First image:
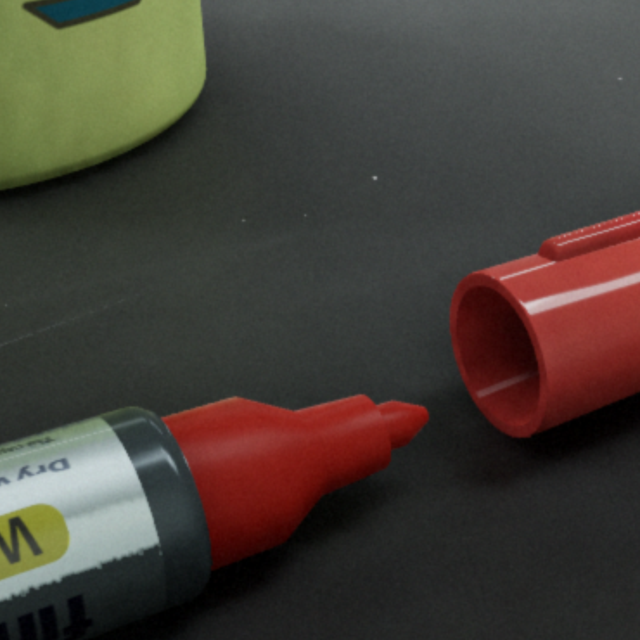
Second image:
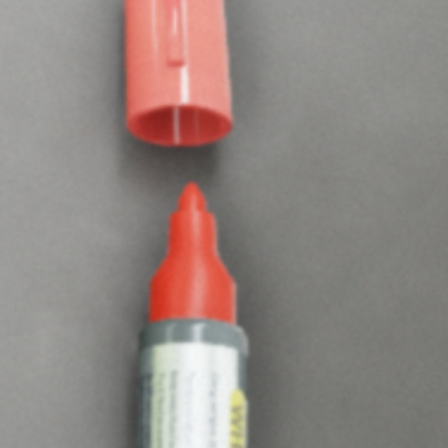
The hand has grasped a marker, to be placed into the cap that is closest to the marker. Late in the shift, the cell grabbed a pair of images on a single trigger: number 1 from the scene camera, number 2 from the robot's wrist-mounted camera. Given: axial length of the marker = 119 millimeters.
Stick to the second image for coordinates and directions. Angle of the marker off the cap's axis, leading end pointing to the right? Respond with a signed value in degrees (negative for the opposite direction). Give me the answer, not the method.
0

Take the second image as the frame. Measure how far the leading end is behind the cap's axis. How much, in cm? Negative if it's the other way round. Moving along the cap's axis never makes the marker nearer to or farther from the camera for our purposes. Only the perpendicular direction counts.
+0.25

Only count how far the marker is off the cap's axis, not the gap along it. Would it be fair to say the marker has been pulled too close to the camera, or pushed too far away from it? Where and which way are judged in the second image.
pushed

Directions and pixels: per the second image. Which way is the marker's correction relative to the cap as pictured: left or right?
Left

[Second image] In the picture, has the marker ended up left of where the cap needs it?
No

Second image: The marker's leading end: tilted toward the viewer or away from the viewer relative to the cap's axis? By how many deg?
1° away
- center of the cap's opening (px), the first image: (496, 356)
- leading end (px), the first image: (427, 413)
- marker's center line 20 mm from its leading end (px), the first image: (238, 476)
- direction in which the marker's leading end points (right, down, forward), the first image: [0.80, -0.27, 0.53]
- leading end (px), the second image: (191, 183)
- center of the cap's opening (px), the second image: (179, 126)
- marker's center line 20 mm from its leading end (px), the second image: (192, 294)
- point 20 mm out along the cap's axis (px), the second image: (182, 235)
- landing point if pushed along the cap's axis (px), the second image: (189, 132)
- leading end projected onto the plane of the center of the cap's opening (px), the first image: (507, 383)

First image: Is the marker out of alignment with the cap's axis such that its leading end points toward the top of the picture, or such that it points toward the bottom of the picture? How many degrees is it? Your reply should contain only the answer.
1° down
